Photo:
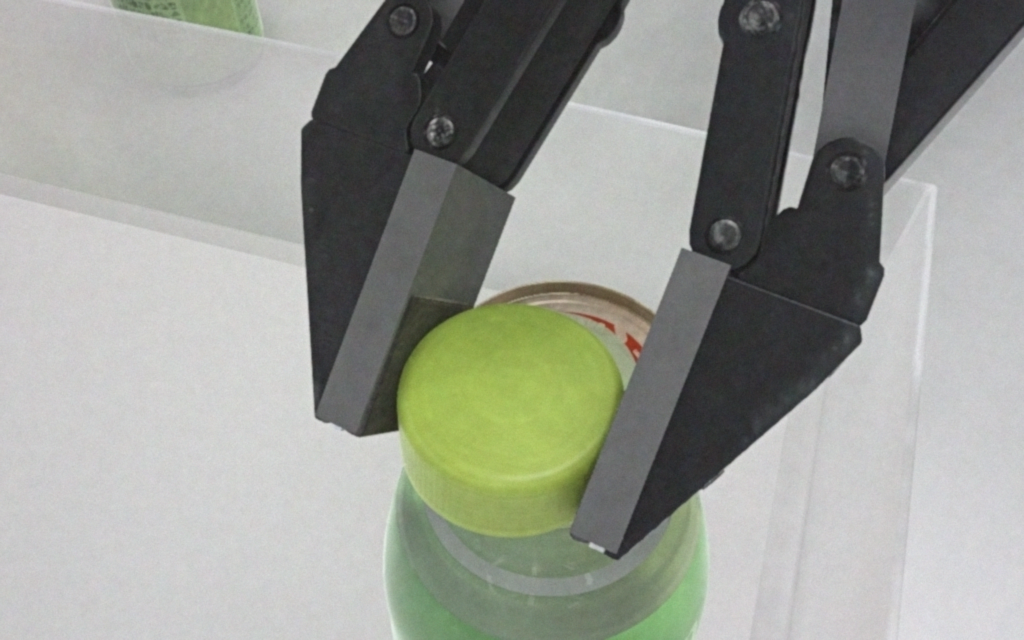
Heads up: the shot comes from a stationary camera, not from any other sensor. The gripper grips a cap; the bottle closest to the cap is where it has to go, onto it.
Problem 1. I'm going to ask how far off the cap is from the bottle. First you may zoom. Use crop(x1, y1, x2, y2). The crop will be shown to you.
crop(270, 120, 790, 640)
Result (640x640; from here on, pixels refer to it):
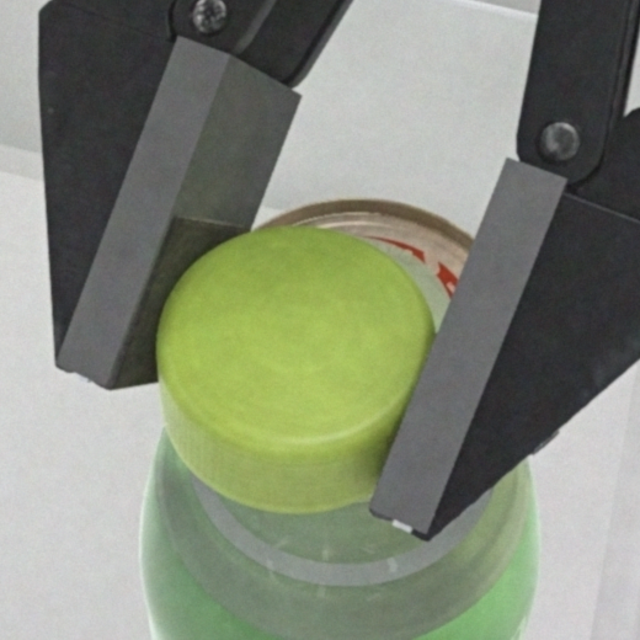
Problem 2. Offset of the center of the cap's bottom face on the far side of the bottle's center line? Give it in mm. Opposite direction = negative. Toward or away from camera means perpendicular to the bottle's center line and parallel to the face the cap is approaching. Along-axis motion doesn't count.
-13.3
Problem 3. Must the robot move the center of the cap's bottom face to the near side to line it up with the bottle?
no
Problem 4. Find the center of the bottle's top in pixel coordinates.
(347, 318)
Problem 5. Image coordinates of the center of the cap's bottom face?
(295, 391)
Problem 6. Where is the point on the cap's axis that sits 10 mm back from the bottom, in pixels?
(297, 340)
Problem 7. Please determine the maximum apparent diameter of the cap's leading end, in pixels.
271
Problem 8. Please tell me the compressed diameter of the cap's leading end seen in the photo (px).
230
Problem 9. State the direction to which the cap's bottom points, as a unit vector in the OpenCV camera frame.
[-0.01, 0.62, 0.79]
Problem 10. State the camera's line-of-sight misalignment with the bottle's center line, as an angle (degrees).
35
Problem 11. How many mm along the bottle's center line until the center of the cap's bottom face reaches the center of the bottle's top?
4.6 mm
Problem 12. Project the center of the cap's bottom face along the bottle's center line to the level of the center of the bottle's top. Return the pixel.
(296, 412)
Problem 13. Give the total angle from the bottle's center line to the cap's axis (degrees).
1
